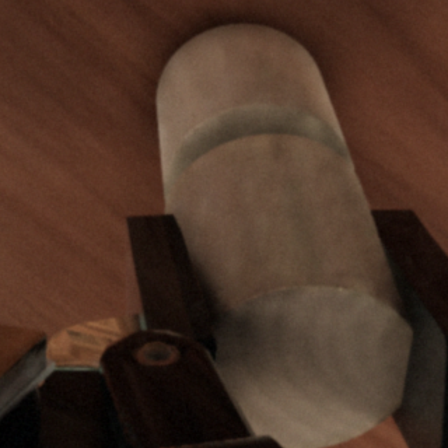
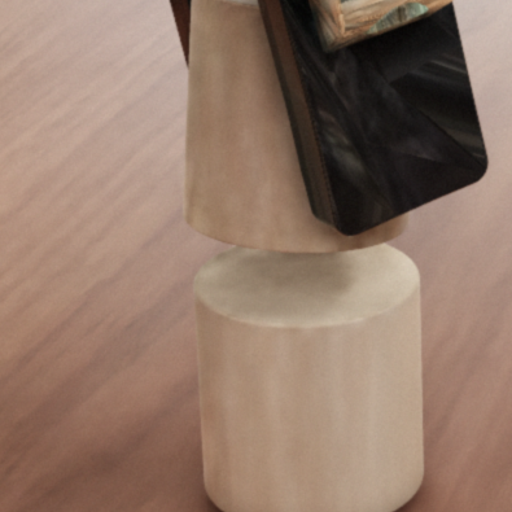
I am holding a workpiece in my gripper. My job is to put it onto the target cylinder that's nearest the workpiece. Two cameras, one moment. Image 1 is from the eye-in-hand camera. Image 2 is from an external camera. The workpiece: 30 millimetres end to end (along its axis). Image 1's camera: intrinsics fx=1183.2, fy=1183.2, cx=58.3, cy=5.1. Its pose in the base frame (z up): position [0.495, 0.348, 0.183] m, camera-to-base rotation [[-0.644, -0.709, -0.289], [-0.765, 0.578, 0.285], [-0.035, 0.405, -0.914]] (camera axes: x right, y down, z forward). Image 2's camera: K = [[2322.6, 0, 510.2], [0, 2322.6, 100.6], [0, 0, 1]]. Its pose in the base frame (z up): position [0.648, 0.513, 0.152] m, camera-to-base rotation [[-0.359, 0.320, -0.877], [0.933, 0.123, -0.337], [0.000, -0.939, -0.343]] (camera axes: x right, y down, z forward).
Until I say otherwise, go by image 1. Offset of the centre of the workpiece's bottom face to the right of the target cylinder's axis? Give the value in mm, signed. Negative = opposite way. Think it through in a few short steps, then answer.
Leading end at (263, 212), target cylinder at (259, 189)
Gap along the axis ≈ 8.6 mm
Pushed straight on, it lands at (256, 180)
Its miss has a component of 1.5 px to the left
Scale that way ≈ 6.69 px/mm
Offset = 1.5 / 6.69 = 0.2 mm
Final answer: -0.2

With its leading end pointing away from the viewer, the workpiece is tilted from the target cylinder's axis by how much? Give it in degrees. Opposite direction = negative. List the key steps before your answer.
Leading end at (263, 212)
20 mm back along its center line: (289, 313)
If it were straight, that would be at (282, 300)
The difference has a component of 13.9 px away from the viewer
At about 6.29 px/mm, that's 13.9 / 6.29 = 2.2 mm
Its back end leans asin(2.2 / 20) = 6° that way, so its leading end points toward the viewer
Final answer: -6

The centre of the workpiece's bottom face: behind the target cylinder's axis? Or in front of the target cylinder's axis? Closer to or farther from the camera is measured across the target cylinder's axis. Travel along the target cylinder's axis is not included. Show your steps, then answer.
Image 1: leading end at (263, 212), target cylinder at (259, 189)
Image 2: leading end at (296, 217), target cylinder at (306, 275)
Let g be the gap along the axis, d the offset away from image 1's camera, and s the offset to the right in image 1
s ≈ -0.2 mm
In image 1 it looks 3.4 mm out along the axis: 0.55 g + 0.84 d = 3.4
In image 2 it looks 7.4 mm out along the axis: 0.91 g + 0.25 d + 0.33 s = 7.4
Solving: g = 8.6 mm, d = -1.6 mm
Final answer: in front
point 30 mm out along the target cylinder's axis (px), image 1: (287, 317)
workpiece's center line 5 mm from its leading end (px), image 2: (297, 179)
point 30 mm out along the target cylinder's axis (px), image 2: (299, 53)
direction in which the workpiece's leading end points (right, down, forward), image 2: [-0.06, 0.97, 0.25]
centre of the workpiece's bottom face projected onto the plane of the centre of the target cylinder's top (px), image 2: (298, 279)

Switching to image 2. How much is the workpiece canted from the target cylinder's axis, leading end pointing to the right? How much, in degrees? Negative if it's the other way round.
-4
